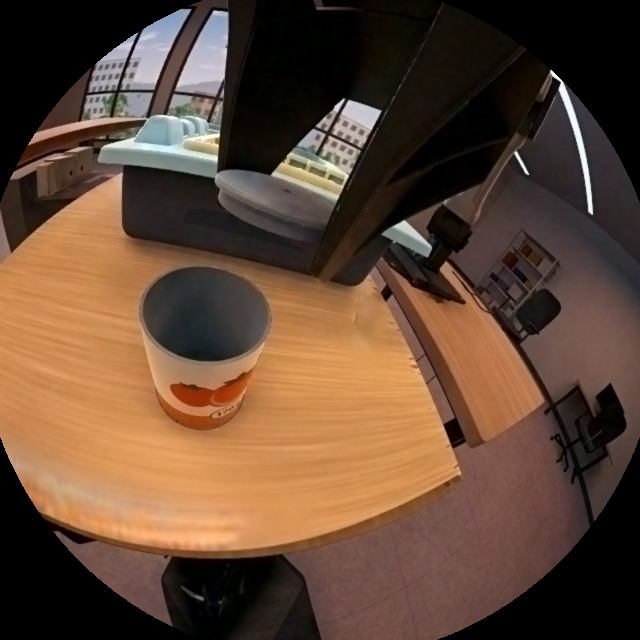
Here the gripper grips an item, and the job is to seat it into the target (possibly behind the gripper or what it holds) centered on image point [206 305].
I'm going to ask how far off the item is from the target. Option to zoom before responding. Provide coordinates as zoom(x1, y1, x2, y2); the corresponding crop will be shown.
zoom(70, 130, 410, 470)
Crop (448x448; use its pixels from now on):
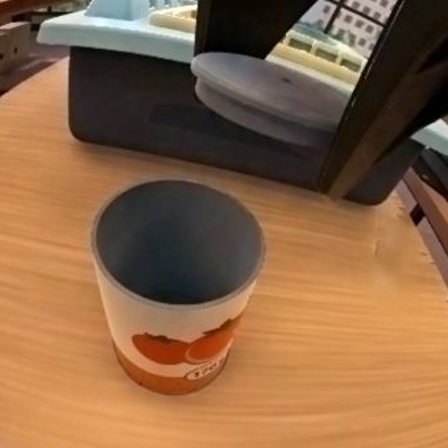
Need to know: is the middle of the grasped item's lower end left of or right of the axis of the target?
Right
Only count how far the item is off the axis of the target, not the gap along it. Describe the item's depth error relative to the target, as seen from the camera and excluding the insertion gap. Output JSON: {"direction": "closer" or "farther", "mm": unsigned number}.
{"direction": "farther", "mm": 19.9}
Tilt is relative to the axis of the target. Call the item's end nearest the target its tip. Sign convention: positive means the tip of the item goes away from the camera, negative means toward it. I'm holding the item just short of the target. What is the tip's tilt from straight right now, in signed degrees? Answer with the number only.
-2
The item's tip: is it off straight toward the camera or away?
Toward, by 2°.
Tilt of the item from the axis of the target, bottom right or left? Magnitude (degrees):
0°
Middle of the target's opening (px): [180, 231]
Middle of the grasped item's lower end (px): [276, 107]
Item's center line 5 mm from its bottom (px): [283, 89]
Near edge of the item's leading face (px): [275, 139]
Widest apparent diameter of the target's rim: 166 px
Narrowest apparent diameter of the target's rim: 124 px
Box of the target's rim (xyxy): [95, 179, 261, 304]
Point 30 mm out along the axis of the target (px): [202, 116]
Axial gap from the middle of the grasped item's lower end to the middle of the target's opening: 29.2 mm
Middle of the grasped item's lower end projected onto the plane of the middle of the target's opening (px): [243, 197]
